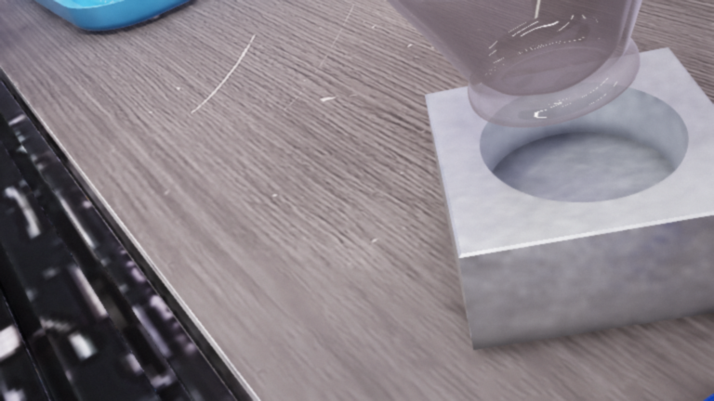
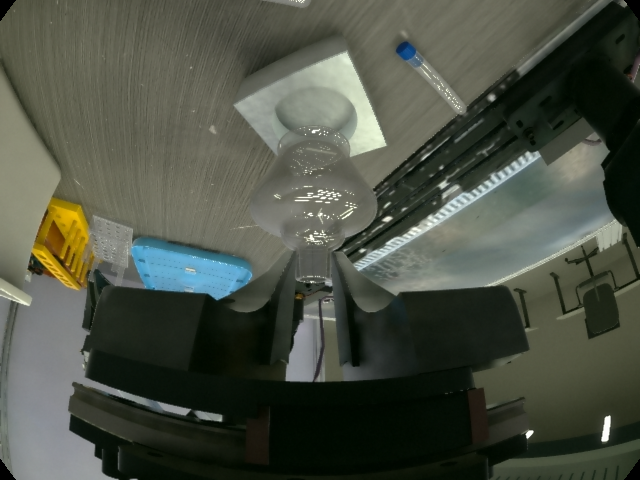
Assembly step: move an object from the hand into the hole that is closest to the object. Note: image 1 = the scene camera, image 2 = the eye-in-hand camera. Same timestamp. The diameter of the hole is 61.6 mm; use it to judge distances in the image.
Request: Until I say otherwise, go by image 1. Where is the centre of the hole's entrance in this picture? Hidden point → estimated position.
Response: (579, 136)
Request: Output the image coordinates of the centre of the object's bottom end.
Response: (552, 82)
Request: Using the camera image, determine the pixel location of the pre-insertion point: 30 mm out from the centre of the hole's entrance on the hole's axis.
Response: (579, 51)
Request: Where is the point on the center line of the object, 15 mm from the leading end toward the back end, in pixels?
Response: (541, 37)
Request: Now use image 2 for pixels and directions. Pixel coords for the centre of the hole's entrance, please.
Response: (314, 122)
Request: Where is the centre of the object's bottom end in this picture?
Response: (313, 148)
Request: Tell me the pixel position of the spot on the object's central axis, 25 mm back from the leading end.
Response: (313, 178)
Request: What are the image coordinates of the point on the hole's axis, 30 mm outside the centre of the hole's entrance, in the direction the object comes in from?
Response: (314, 150)
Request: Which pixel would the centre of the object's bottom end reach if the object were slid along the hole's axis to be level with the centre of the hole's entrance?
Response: (313, 131)
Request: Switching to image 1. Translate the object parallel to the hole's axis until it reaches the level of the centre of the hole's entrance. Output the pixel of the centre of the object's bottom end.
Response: (553, 133)
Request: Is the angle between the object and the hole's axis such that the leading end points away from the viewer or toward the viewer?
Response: toward
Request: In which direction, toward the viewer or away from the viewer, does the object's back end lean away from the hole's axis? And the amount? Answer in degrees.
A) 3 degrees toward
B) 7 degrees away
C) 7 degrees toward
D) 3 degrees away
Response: D
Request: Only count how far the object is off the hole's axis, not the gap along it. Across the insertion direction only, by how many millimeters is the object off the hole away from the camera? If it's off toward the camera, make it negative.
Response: +2.3 mm
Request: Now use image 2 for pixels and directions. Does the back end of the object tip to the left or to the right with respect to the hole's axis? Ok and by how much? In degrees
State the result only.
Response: 1 degree left
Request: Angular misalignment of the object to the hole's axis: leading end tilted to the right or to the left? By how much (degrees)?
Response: 1 degree right
